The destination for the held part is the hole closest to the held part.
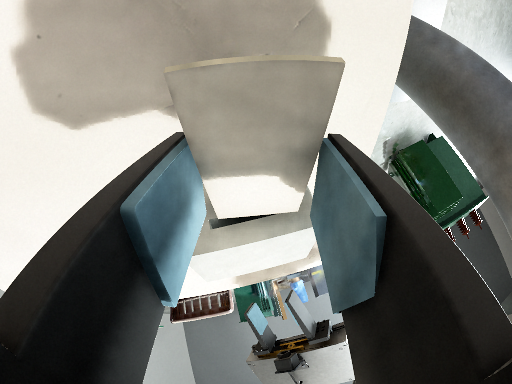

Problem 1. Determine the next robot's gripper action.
Swing the held part's back end 5° away from the camera, pivoting on its leading end. Roll it 9° counterclockwise, as seen from its back end. Move the held part 3.7 mm left and 1.4 mm away from the camera. Then slide it straight in.
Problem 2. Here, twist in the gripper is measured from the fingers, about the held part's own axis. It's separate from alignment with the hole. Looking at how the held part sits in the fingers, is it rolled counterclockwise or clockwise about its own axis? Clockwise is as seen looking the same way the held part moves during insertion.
counterclockwise
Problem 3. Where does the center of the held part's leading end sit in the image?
[258, 212]
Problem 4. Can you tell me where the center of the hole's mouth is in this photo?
[250, 215]
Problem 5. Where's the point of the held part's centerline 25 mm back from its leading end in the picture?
[257, 184]
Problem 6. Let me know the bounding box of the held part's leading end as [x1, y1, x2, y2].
[218, 206, 297, 218]
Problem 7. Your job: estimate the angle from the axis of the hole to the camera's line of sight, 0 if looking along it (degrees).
28
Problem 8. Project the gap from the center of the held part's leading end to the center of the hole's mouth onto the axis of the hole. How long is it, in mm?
4.5 mm
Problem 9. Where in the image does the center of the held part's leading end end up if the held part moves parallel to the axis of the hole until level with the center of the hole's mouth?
[258, 217]
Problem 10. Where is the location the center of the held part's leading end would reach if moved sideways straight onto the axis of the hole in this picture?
[249, 210]
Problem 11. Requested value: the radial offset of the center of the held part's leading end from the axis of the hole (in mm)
4.0
